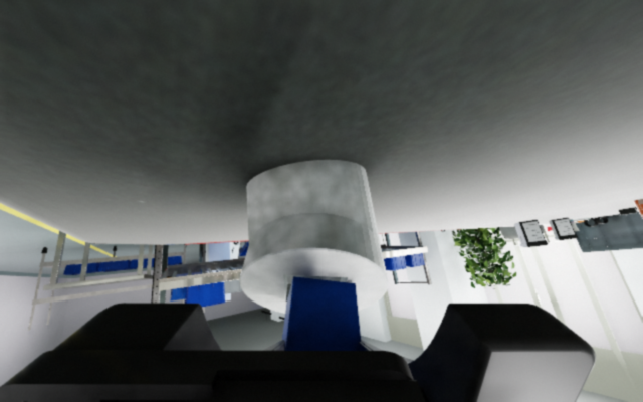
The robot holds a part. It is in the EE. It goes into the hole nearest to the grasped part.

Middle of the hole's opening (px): (314, 290)
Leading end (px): (318, 293)
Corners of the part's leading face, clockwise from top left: (293, 276), (355, 283), (339, 306), (286, 301)
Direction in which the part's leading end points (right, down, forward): [0.01, -0.70, 0.72]
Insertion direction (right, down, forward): [0.00, -0.69, 0.72]
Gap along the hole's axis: 1.8 mm
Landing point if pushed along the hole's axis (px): (318, 290)

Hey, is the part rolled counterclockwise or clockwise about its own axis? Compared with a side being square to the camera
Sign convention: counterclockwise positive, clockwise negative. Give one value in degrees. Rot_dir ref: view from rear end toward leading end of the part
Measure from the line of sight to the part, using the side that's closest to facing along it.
-11

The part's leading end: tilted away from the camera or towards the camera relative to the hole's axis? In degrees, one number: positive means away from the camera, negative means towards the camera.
-1

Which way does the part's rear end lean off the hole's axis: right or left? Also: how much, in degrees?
0 deg

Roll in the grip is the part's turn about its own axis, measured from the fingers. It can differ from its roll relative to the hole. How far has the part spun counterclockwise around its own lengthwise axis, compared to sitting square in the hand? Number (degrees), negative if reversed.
-12

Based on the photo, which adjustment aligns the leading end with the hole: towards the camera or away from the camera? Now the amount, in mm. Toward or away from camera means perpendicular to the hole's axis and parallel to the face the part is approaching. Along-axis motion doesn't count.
Towards, 0.3 mm

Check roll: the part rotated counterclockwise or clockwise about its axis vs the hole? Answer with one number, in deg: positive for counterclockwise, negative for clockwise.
-8

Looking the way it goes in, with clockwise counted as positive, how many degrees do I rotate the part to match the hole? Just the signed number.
-8
